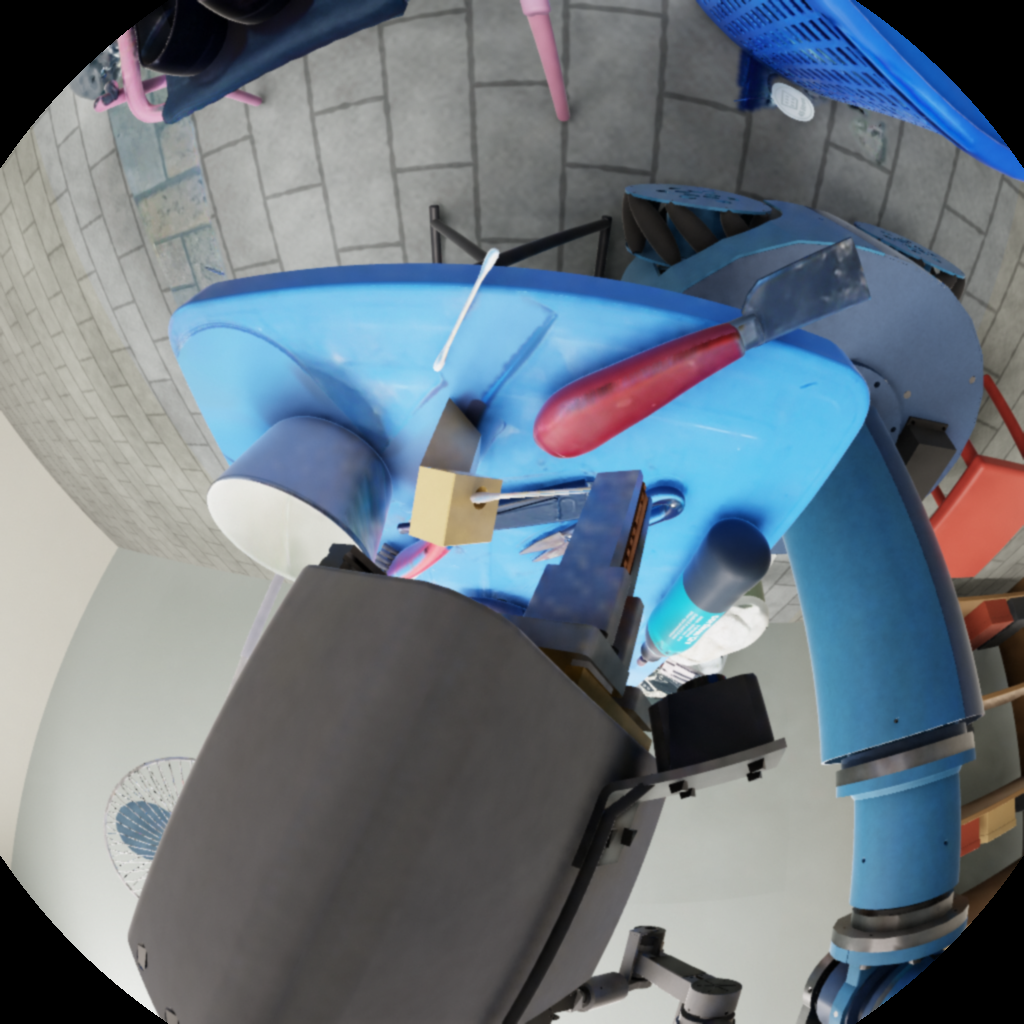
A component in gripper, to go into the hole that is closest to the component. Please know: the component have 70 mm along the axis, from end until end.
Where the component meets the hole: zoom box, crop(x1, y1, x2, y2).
crop(410, 440, 530, 560)
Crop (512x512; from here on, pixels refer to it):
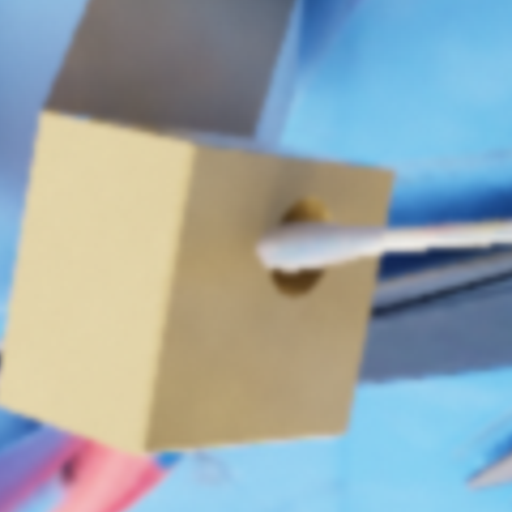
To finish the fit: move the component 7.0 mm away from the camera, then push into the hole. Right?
Not yet. Swing the component's back end 14.5° down in the image and 3.4° away from the camera, pivoting on its leading end. Then make that move, and slide it straight in.
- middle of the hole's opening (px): (302, 247)
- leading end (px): (262, 248)
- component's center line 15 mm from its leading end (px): (387, 238)
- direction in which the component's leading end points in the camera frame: [-0.84, 0.04, 0.55]
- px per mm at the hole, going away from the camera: 5.7
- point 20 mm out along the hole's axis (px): (468, 288)
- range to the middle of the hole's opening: 18.4 cm
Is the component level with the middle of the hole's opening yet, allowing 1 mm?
yes
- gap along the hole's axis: 0.3 mm
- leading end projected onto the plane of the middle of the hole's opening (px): (259, 248)
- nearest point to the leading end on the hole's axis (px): (304, 248)
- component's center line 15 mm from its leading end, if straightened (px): (387, 280)
